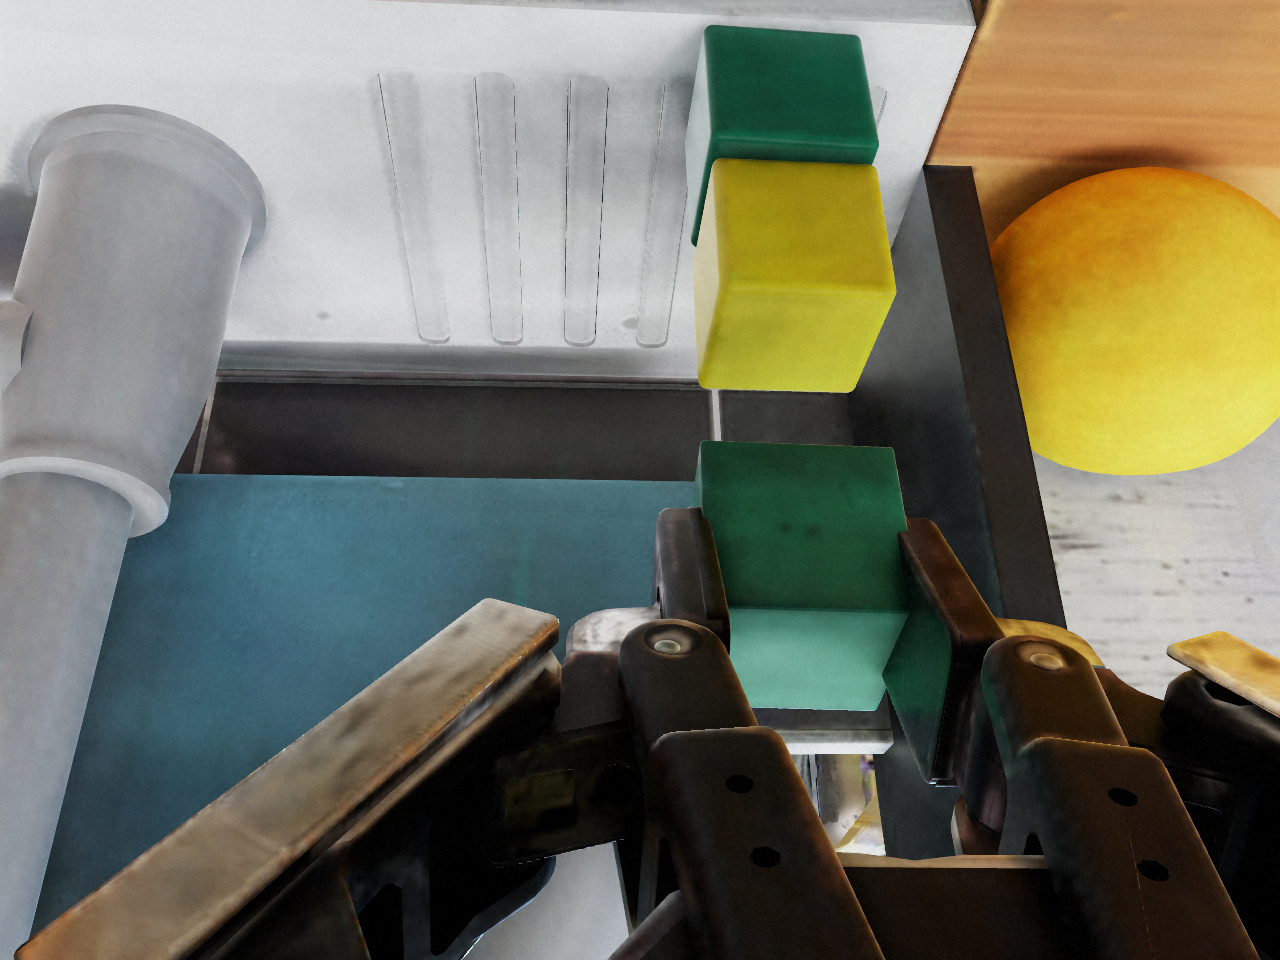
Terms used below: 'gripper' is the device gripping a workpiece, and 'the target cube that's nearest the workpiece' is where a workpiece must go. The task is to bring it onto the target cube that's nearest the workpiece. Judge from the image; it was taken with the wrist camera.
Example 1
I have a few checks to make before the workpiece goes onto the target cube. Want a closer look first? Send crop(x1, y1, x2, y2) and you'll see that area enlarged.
crop(500, 220, 1160, 880)
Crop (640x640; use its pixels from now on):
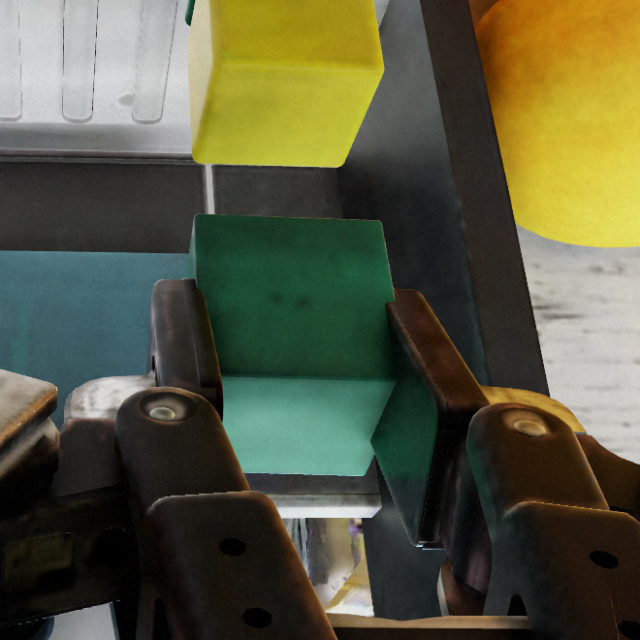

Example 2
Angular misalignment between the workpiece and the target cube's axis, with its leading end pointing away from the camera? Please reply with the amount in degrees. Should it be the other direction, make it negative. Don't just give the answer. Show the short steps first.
Leading end at (274, 272)
20 mm back along its center line: (283, 376)
If it were straight, that would be at (285, 385)
The difference has a component of 8.1 px closer to the camera
At about 2.44 px/mm, that's 8.1 / 2.44 = 3.3 mm
Its rear end leans asin(3.3 / 20) = 9° that way, so its leading end points farther from the camera
Answer: 9

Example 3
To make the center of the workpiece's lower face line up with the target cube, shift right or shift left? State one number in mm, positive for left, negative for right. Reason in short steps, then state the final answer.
Leading end at (274, 272), target cube at (283, 123)
Gap along the axis ≈ 29.5 mm
Pushed straight on, it lands at (260, 126)
Its miss has a component of 22.9 px left
Scale that way ≈ 5.69 px/mm
Offset = 22.9 / 5.69 = 4.0 mm
Answer: -4.0

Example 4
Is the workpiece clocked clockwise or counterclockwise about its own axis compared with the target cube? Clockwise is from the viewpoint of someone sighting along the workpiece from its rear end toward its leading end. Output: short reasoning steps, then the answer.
Across its leading end, its midline runs from (186, 269) to (362, 275)
Matched to the target cube, that would run from (186, 268) to (361, 277)
So it's rolled about 2° counterclockwise
Answer: Counterclockwise

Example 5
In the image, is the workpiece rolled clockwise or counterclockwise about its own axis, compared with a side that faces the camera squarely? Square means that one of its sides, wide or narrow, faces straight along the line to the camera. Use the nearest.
Clockwise
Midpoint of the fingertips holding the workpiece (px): (283, 332)
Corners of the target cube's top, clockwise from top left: (214, 68), (386, 73), (343, 170), (192, 167)
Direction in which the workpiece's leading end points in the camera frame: [0.01, -0.78, 0.62]
